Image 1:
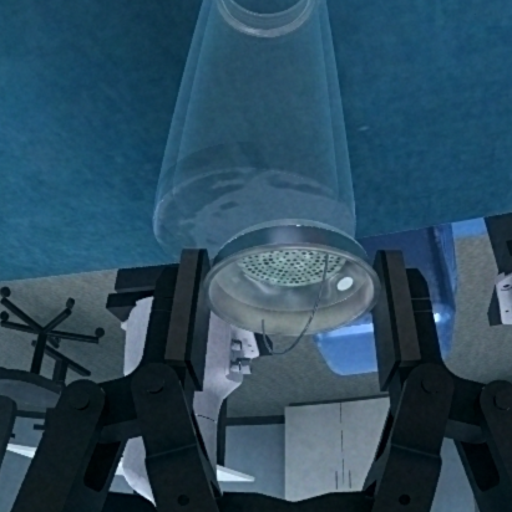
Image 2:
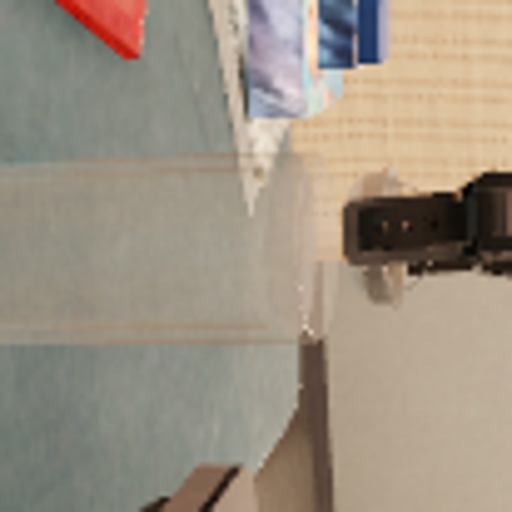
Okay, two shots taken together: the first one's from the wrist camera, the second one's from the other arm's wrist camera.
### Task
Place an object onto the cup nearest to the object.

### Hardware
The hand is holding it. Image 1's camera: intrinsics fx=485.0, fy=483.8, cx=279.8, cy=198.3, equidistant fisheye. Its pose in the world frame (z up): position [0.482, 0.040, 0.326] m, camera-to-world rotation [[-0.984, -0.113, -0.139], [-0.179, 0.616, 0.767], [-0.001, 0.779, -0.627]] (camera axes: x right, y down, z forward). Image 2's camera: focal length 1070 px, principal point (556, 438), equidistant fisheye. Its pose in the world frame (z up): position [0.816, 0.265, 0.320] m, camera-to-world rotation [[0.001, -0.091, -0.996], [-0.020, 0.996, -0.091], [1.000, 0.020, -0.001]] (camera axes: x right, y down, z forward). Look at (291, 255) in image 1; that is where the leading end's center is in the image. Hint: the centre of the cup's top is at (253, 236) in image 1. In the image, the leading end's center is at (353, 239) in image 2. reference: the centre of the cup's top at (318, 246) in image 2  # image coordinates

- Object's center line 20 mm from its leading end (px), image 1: (291, 313)
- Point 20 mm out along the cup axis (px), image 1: (251, 291)
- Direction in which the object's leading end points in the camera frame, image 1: [0.00, -0.75, 0.67]
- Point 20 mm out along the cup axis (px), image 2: (376, 246)
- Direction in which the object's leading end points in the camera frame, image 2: [-1.00, 0.03, 0.01]
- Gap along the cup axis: 9.6 mm
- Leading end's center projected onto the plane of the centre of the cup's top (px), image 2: (326, 239)
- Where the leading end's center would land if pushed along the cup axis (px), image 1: (290, 230)
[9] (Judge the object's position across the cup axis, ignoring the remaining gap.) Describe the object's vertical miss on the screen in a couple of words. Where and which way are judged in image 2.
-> Too far up
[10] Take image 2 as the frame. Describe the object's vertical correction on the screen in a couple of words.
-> Move it down
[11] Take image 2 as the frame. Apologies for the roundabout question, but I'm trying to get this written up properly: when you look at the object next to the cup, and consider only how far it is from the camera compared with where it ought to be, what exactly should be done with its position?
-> Move it closer to the camera
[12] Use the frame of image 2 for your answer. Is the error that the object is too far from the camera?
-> Yes
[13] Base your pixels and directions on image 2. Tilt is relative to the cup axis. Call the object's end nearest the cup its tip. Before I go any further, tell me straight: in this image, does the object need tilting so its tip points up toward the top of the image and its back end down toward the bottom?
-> Yes
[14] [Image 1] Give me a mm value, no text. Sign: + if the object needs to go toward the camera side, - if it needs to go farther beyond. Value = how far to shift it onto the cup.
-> -3.9
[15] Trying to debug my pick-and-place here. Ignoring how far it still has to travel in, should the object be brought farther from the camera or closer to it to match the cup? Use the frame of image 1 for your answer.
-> Farther
